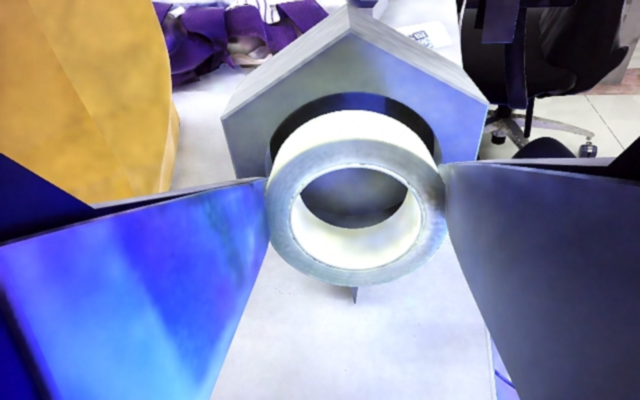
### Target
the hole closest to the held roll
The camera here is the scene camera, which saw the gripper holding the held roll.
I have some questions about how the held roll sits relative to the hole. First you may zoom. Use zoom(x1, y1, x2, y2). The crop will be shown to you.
zoom(150, 30, 520, 400)
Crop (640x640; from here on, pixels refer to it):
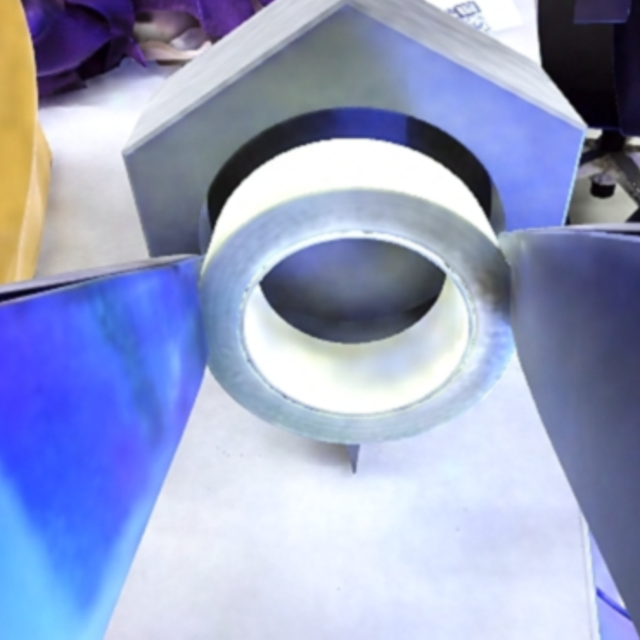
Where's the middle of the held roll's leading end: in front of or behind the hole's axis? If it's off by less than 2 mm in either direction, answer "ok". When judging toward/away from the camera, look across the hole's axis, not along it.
ok
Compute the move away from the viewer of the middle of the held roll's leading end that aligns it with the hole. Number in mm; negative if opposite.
-1
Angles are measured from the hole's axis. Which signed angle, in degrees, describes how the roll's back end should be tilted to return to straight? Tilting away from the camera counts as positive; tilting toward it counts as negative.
+5°
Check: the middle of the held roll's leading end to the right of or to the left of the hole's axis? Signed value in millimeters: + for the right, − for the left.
0
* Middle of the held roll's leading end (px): [350, 269]
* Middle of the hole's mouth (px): [351, 251]
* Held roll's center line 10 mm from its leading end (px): [353, 304]
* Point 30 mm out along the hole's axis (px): [361, 383]
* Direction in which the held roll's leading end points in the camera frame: [0.04, -0.56, 0.83]
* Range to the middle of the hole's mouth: 10.7 cm
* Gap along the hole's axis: 4 mm
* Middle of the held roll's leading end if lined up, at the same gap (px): [352, 266]
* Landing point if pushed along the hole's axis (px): [349, 254]
